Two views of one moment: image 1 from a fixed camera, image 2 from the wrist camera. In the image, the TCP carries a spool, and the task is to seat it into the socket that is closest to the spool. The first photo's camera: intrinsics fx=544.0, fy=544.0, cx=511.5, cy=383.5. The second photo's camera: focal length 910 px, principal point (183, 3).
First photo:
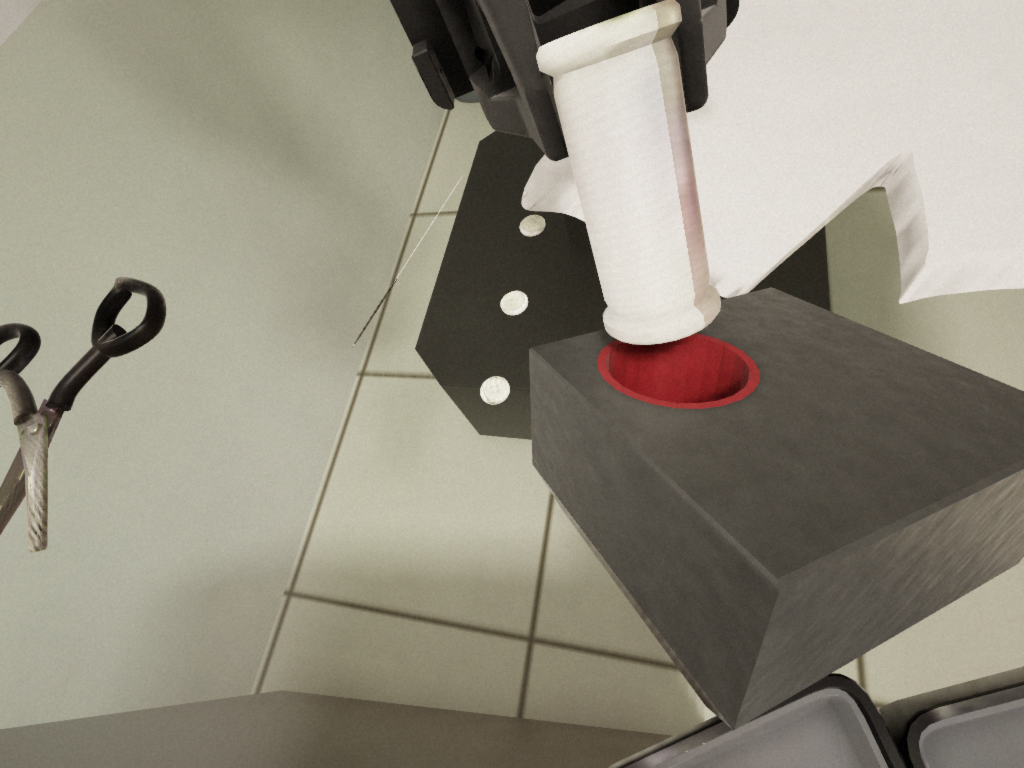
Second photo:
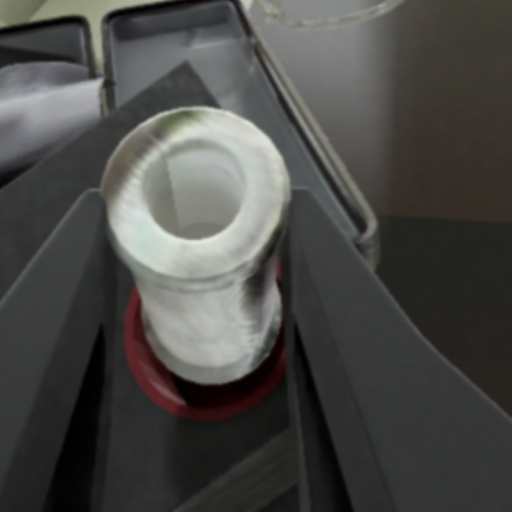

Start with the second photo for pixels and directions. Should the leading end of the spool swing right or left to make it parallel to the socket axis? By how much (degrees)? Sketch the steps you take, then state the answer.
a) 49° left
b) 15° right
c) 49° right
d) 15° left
Leading end at (212, 312)
30 mm back along its center line: (200, 249)
If it were straight, that would be at (142, 249)
The difference has a component of 55.4 px right
At about 7.29 px/mm, that's 55.4 / 7.29 = 7.6 mm
Its tail end leans asin(7.6 / 30) = 15° that way, so its leading end points left
Answer: b

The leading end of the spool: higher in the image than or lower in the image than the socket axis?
lower

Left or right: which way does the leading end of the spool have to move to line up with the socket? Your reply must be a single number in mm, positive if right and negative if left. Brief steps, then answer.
Leading end at (212, 312), socket at (209, 320)
Gap along the axis ≈ 9.2 mm
Pushed straight in, it lands at (229, 327)
Its miss has a component of 19.9 px right
Scale that way ≈ 5.8 px/mm
Offset = 19.9 / 5.8 = 3.4 mm
Answer: -3.4
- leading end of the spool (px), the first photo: (661, 318)
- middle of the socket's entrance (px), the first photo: (675, 364)
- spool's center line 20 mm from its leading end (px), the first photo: (642, 216)
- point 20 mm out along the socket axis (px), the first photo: (688, 267)
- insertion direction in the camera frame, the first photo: [0.04, 0.85, 0.52]
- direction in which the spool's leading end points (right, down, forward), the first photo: [0.29, 0.84, 0.47]
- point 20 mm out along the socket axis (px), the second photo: (168, 284)
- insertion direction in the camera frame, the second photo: [0.33, 0.54, 0.78]
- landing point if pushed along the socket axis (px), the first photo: (657, 360)
